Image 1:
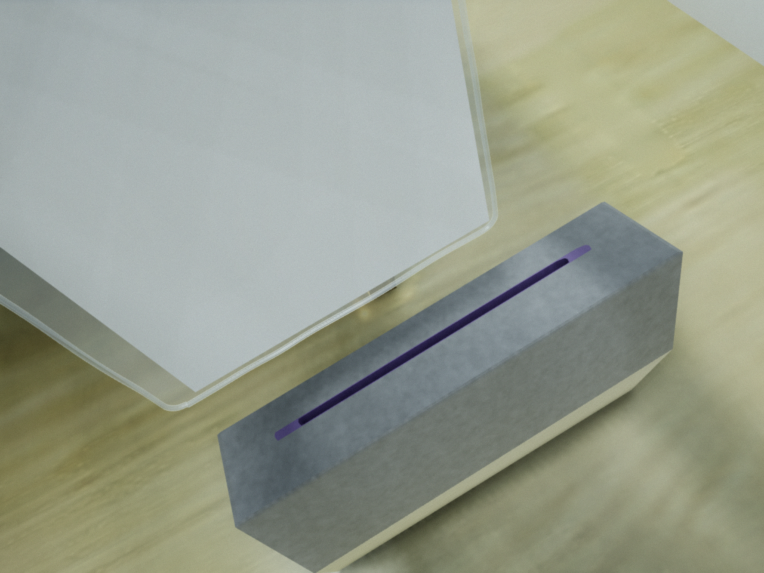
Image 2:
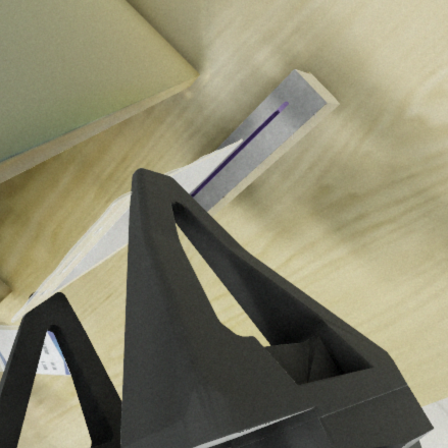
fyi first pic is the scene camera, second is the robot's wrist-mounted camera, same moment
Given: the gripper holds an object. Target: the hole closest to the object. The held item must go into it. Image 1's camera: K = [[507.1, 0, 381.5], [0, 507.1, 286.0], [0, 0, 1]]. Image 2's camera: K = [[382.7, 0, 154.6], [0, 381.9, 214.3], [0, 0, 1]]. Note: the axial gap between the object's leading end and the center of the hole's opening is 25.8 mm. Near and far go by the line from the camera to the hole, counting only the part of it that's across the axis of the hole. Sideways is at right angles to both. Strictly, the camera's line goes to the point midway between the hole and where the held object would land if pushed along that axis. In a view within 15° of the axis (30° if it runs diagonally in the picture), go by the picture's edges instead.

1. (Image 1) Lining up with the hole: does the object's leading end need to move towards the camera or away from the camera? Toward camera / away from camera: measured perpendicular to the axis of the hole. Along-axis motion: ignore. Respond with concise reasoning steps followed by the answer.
Image 1: leading end at (341,317), hole at (435,339)
Image 2: leading end at (198,184), hole at (231,157)
Let g be the gap along the axis, d the offset away from image 1's camera, and s the offset to the right in image 1
s ≈ -15.7 mm
In image 1 it looks 11.7 mm out along the axis: 0.62 g + 0.78 d + 0.08 s = 11.7
In image 2 it looks 10.5 mm across the axis (down is positive): -0.9 d - 0.45 s = 10.5
Solving: g = 25.7 mm, d = -3.8 mm
So: away

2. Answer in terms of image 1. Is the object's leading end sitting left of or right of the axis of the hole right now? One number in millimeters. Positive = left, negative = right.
15.7

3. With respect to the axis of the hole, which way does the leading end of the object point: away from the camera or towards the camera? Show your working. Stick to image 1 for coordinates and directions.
Leading end at (341,317)
50 mm back along its center line: (203,106)
If it were straight, that would be at (194,92)
The difference has a component of 14.9 px towards the camera
At about 2.64 px/mm, that's 14.9 / 2.64 = 5.6 mm
Its tail end leans asin(5.6 / 50) = 6° that way, so its leading end points away from the camera
So: away
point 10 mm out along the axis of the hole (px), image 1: (423,314)
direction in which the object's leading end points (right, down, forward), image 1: [0.29, 0.57, 0.77]
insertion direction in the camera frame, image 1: [0.34, 0.64, 0.69]
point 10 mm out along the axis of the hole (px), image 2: (224,159)
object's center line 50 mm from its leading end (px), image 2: (156,209)
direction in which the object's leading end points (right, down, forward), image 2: [0.48, -0.30, 0.83]
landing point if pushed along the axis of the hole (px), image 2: (216,178)
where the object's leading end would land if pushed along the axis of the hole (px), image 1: (384,382)

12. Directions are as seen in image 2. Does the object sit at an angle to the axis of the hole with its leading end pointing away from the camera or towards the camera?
away

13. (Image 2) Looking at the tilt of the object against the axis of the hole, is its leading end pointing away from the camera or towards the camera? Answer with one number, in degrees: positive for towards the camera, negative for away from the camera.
-3
